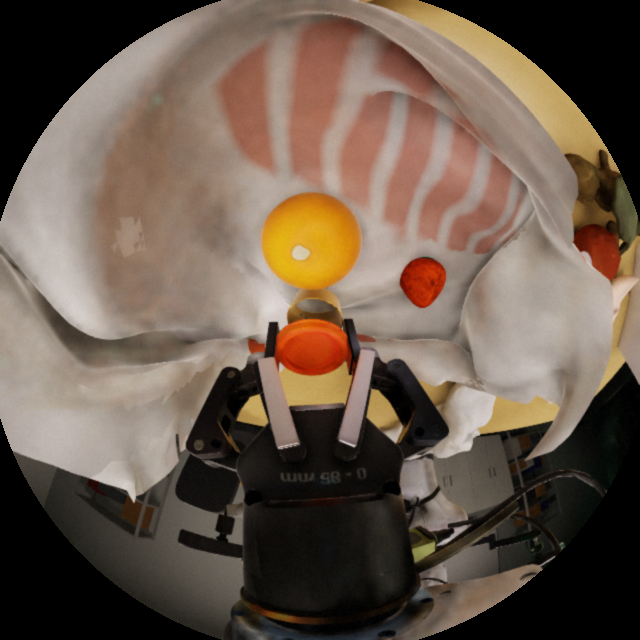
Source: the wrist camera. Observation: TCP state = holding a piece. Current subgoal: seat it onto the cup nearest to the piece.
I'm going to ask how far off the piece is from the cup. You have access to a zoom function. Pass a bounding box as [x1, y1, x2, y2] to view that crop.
[250, 250, 380, 380]
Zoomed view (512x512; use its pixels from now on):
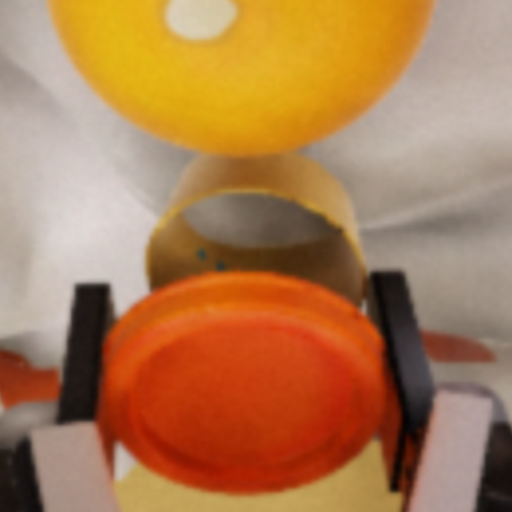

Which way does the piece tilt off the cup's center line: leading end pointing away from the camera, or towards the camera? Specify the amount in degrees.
2 degrees away

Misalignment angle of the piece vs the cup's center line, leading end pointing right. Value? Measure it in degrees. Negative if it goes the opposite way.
-7
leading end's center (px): (244, 379)
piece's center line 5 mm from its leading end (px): (245, 399)
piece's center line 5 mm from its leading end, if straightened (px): (241, 399)
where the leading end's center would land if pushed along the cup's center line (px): (259, 281)
